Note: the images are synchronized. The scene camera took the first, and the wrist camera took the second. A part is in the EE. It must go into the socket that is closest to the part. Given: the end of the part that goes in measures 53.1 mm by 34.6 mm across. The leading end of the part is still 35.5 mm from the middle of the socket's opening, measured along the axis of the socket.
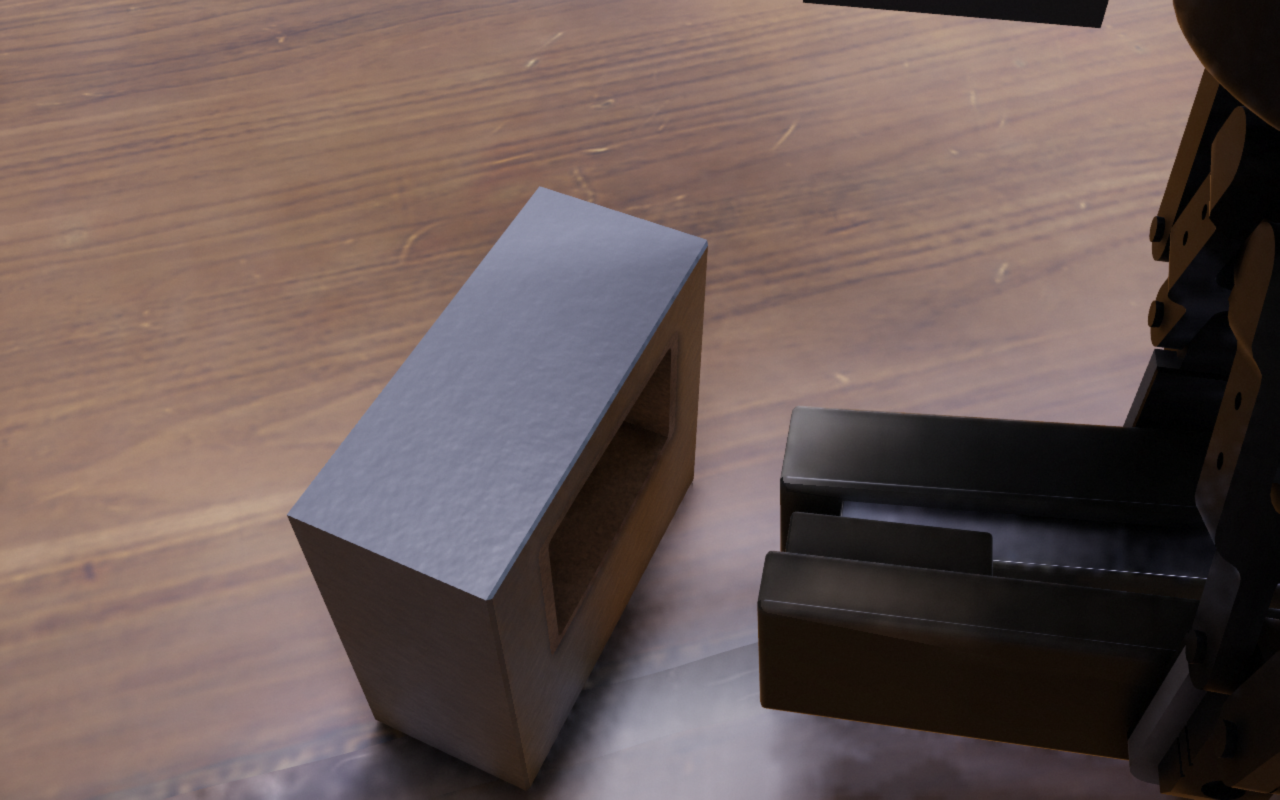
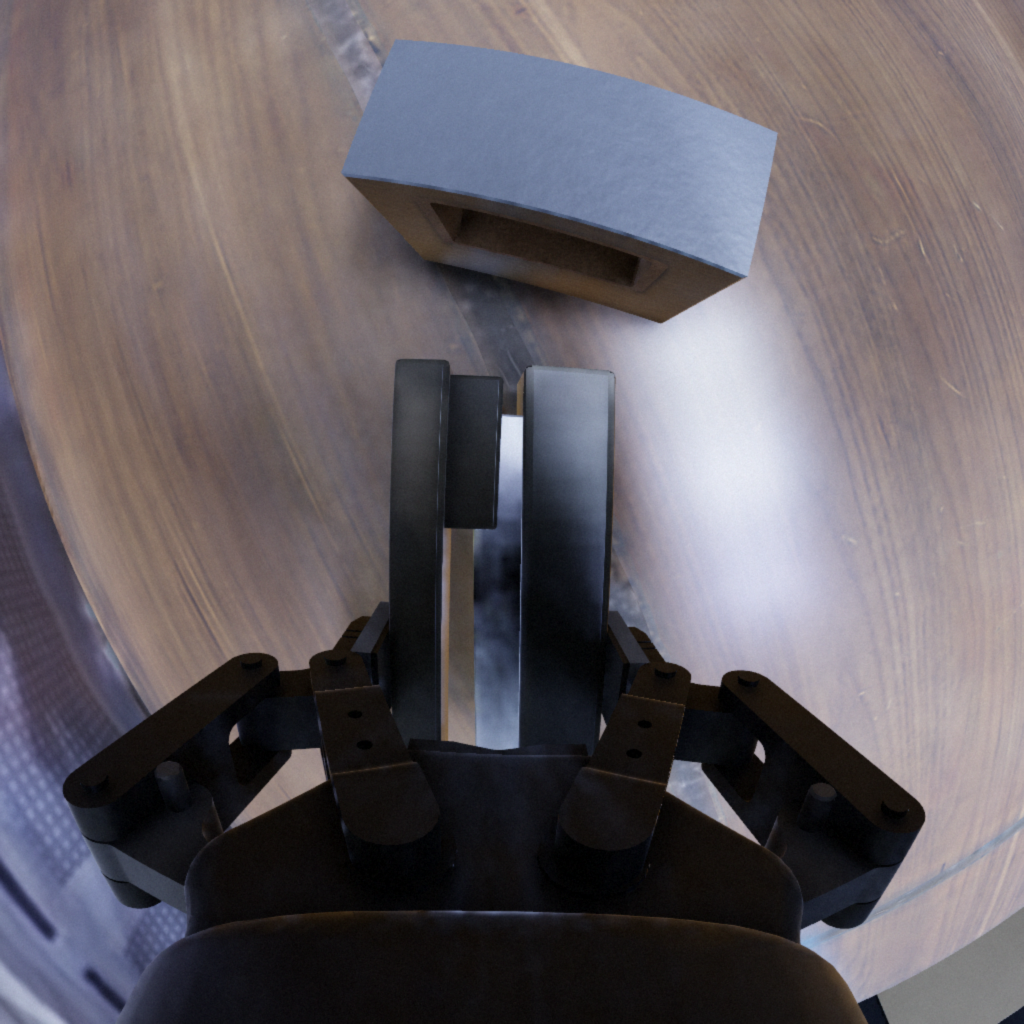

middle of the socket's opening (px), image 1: (615, 486)
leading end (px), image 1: (776, 548)
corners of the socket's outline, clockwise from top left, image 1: (671, 337), (668, 441), (558, 638), (547, 544)
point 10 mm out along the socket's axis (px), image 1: (659, 504)
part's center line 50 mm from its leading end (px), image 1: (1039, 578)
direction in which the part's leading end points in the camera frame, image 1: [-0.97, -0.09, 0.21]
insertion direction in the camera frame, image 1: [-0.91, -0.33, 0.26]
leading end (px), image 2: (505, 371)
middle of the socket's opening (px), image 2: (541, 246)
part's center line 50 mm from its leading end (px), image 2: (496, 560)
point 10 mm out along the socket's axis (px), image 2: (531, 281)
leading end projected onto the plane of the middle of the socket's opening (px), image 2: (541, 246)
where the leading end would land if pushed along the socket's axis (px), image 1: (615, 485)

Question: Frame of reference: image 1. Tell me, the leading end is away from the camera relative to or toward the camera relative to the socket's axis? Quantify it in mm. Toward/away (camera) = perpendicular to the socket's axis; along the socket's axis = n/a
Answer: toward, 0.4 mm

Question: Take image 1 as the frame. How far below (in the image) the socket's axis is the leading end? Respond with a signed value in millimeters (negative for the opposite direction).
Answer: -0.2

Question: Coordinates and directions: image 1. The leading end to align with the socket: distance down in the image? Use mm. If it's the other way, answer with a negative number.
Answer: 0.2

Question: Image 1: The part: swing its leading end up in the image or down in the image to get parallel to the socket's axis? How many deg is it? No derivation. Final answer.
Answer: up, 15°

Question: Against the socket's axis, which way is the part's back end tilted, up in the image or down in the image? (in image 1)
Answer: up

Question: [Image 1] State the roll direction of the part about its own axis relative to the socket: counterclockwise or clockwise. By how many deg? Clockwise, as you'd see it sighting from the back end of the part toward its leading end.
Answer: clockwise, 5°

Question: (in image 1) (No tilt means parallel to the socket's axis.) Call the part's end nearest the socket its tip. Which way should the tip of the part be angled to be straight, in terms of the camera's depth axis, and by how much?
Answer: Away from the camera, 2°

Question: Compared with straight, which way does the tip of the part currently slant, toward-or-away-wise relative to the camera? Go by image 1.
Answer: Toward the camera
